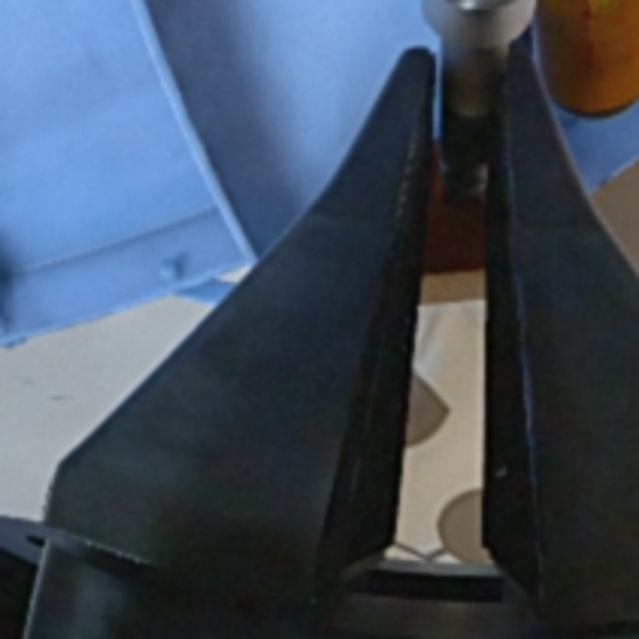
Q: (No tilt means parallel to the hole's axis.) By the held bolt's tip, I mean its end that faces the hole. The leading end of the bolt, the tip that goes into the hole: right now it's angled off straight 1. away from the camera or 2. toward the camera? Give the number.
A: 2
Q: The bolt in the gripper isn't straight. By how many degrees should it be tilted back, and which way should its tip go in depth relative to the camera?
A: 2°, tip away from the camera
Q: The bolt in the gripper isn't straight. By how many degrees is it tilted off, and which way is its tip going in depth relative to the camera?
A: 2°, tip toward the camera
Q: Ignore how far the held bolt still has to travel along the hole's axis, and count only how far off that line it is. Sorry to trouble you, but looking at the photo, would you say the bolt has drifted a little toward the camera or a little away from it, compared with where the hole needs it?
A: toward
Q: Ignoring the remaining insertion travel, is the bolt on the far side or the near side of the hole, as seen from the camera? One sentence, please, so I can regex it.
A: It is on the near side.
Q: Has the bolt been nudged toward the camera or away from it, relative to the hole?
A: Toward it
